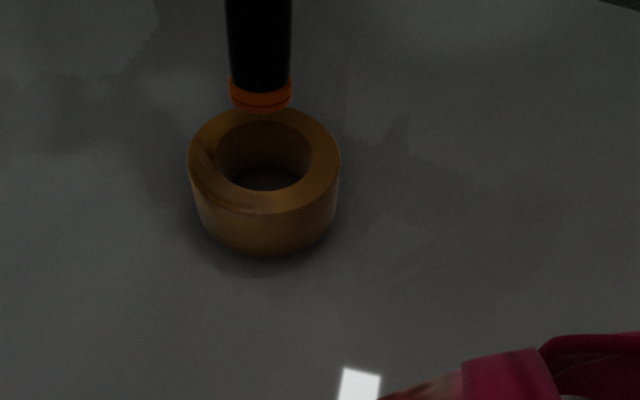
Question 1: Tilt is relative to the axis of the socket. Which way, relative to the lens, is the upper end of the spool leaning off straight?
Away from the lens

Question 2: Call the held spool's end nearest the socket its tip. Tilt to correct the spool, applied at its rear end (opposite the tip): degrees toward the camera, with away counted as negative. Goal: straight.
6°

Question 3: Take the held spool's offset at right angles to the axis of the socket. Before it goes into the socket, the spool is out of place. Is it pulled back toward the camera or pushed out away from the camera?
Pushed out

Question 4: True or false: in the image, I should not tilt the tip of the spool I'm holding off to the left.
True

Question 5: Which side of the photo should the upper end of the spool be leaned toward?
The left.

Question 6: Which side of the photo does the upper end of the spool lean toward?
The right.
